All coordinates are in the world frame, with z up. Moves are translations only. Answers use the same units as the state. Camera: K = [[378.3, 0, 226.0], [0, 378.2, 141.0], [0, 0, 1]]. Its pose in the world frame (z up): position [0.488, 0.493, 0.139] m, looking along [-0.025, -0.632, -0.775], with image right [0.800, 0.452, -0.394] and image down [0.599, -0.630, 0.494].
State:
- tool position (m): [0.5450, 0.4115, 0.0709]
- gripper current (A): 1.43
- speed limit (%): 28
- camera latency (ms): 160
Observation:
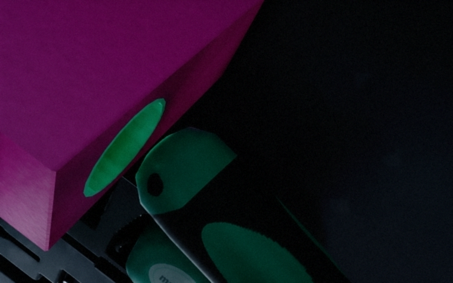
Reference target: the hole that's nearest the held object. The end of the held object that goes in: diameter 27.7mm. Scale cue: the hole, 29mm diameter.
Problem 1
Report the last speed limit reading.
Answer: 28%

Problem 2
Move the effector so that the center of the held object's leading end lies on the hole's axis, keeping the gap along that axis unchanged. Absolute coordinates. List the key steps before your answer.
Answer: Now at [0.5450, 0.4115, 0.0709]
Move by [0.0000, -0.0018, 0.0052]
x: 0.5450 + 0.0000 = 0.5450
y: 0.4115 - 0.0018 = 0.4097
z: 0.0709 + 0.0052 = 0.0761
Answer: [0.5450, 0.4097, 0.0761]
